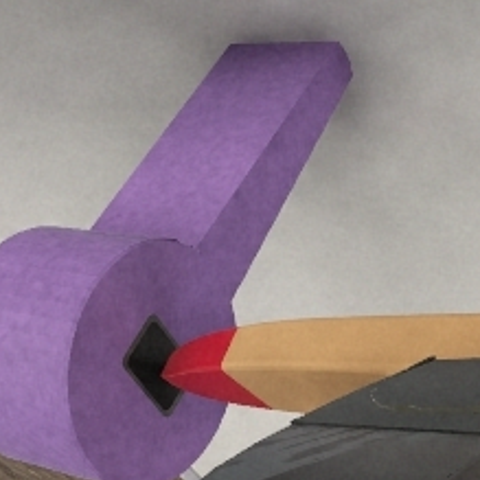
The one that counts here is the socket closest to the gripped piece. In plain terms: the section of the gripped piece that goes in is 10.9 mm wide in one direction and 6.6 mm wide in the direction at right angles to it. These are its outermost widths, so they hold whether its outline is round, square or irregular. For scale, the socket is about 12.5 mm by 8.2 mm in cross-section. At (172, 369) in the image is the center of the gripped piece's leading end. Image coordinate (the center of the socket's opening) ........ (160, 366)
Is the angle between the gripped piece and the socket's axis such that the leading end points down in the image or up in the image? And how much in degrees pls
6 degrees down

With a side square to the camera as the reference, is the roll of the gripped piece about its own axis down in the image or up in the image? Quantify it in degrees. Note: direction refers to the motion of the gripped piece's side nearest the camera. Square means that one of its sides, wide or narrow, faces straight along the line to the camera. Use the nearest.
32 degrees up

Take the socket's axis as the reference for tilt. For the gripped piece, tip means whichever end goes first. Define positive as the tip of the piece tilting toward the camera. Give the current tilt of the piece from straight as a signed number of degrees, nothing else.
-16

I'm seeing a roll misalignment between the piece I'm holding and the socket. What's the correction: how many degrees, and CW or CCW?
6° CW

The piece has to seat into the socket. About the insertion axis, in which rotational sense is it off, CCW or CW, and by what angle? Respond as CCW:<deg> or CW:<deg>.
CCW:6
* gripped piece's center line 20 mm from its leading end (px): (260, 369)
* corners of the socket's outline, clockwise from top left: (153, 318), (192, 369), (166, 413), (125, 363)
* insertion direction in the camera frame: [-0.82, -0.17, 0.54]
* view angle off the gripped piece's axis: 34 degrees
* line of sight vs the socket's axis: 49 degrees
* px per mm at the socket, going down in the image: 6.9
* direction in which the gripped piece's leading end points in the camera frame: [-0.66, -0.02, 0.75]
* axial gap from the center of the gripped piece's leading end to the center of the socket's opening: 2.5 mm
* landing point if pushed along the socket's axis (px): (160, 367)
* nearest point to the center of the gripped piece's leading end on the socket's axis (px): (173, 369)
